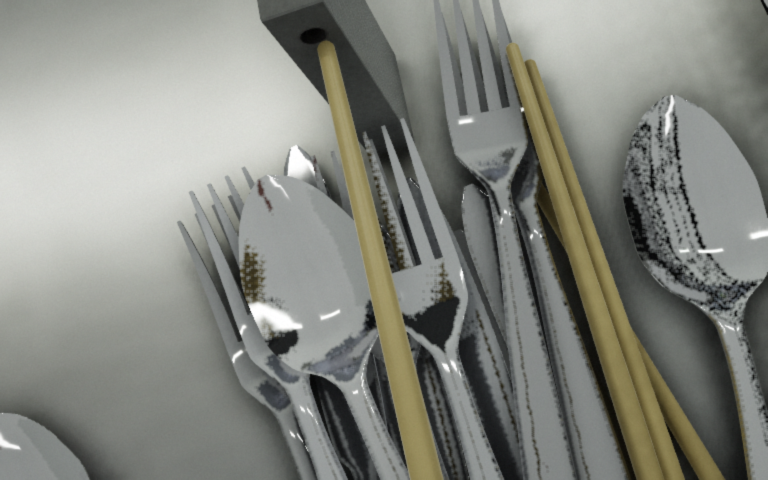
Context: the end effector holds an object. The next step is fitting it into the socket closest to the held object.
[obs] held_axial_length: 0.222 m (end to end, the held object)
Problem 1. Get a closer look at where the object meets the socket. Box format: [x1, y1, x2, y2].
[250, 10, 400, 160]
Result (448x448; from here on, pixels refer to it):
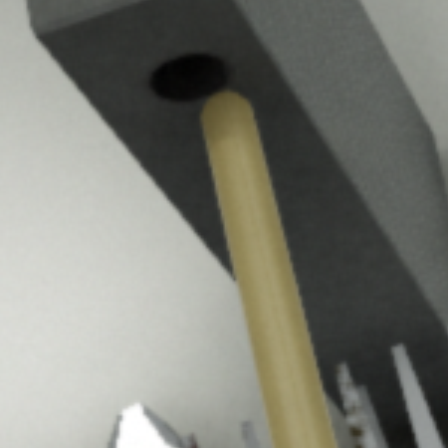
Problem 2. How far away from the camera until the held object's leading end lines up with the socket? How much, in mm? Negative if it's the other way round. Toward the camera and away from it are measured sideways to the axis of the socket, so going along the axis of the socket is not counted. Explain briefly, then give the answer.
Leading end at (223, 101), socket at (189, 78)
Gap along the axis ≈ 1.5 mm
Pushed straight in, it lands at (220, 83)
Its miss has a component of 11.2 px away from the camera
Scale that way ≈ 7.14 px/mm
Offset = 11.2 / 7.14 = 1.6 mm
Final answer: -1.6
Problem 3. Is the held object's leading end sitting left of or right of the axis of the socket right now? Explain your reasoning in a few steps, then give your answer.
Leading end at (223, 101), socket at (189, 78)
Gap along the axis ≈ 1.5 mm
Pushed straight in, it lands at (220, 83)
Its miss has a component of 28.7 px right
Scale that way ≈ 13.03 px/mm
Offset = 28.7 / 13.03 = 2.2 mm
Final answer: right
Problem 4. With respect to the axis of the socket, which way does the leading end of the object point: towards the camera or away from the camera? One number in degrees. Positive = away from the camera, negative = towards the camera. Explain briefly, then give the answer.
If it were straight, the object would be seen about 58° from end-on
It's seen about 57° from end-on
Its tail end leans 58 - 57 = 1° towards the camera, so its leading end points away from the camera
Final answer: 1
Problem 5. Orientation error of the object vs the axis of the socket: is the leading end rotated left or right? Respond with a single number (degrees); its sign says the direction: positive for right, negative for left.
-2
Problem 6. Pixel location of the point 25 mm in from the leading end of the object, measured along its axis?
(290, 385)
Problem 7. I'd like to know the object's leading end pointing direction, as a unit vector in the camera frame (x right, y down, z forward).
[-0.22, -0.92, 0.33]
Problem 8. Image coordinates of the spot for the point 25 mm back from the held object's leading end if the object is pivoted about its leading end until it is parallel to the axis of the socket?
(280, 393)
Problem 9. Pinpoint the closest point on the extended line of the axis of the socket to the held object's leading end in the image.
(193, 95)
